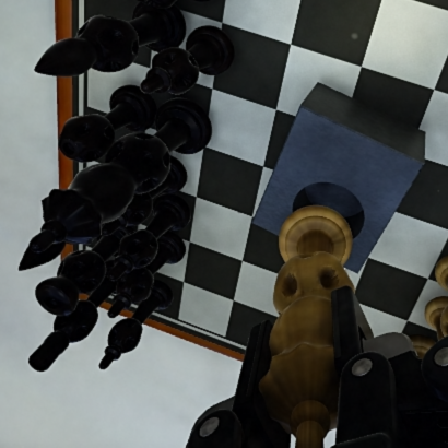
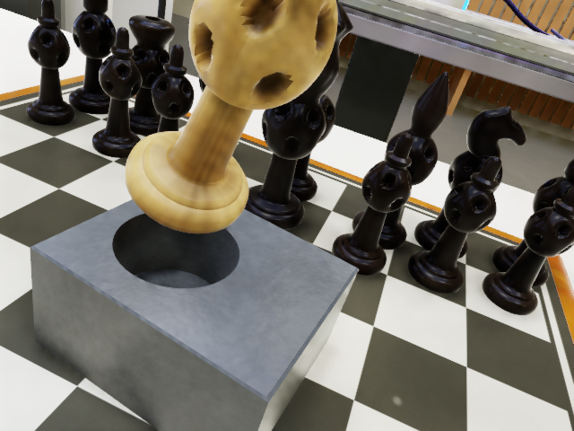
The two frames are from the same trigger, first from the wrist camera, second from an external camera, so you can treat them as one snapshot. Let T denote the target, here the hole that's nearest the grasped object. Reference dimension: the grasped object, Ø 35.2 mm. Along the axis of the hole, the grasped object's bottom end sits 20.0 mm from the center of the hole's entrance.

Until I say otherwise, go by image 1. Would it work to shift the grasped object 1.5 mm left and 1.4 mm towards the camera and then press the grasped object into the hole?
Not yet. That move goes the wrong way. Swing the grasped object's tail end 8° left and 16° away from the camera, pivoting on its leading end. Move the grasped object 1.5 mm right and 1.4 mm towards the camera. Then guide it straight in.
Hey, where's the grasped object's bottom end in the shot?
(315, 238)
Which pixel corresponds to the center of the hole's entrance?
(327, 214)
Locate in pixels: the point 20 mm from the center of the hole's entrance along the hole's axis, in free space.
(319, 237)
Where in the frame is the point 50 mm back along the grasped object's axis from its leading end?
(314, 293)
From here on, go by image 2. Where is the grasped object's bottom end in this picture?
(186, 186)
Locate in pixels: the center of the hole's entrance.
(178, 245)
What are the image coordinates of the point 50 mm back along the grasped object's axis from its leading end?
(253, 36)
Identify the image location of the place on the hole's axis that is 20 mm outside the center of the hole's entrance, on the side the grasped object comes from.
(187, 190)
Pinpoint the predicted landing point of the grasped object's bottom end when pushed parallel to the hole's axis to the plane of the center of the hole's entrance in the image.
(177, 241)
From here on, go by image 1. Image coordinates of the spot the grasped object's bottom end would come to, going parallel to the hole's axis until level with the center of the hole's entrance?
(324, 215)
